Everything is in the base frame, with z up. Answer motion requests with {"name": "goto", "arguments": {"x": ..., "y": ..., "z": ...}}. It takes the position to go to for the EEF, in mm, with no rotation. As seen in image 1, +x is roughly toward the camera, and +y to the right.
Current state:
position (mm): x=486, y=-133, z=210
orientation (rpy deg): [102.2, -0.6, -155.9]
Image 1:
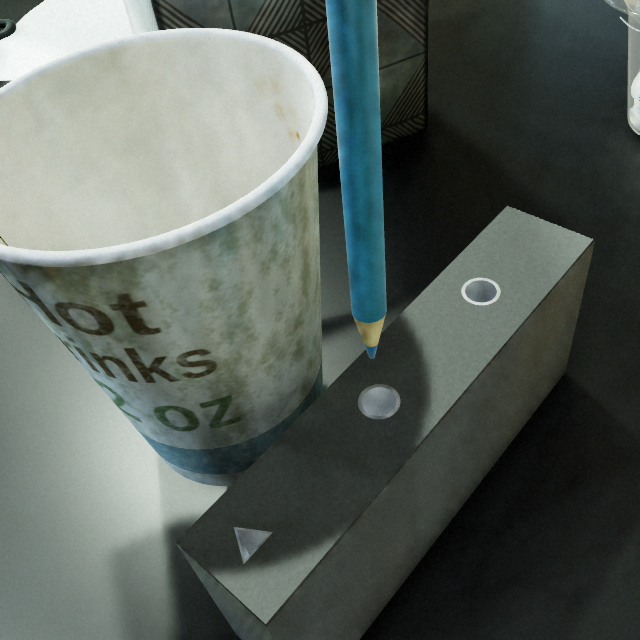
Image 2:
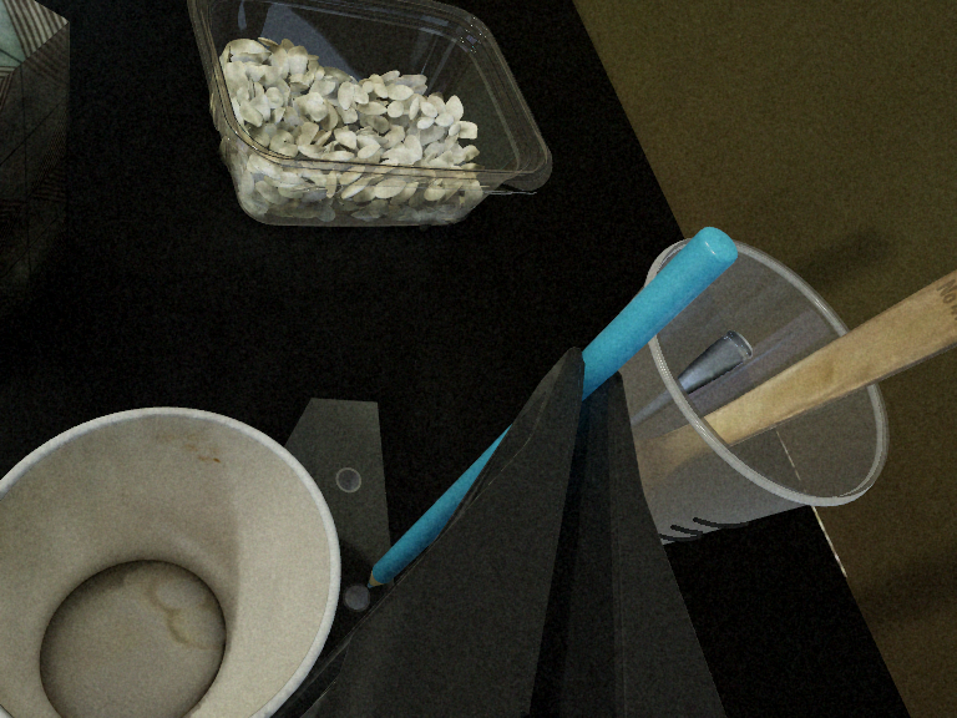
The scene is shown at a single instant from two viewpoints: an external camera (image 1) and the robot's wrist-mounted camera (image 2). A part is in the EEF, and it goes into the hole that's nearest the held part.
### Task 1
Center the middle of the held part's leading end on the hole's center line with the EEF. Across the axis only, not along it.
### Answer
{"name": "goto", "arguments": {"x": 486, "y": -132, "z": 210}}
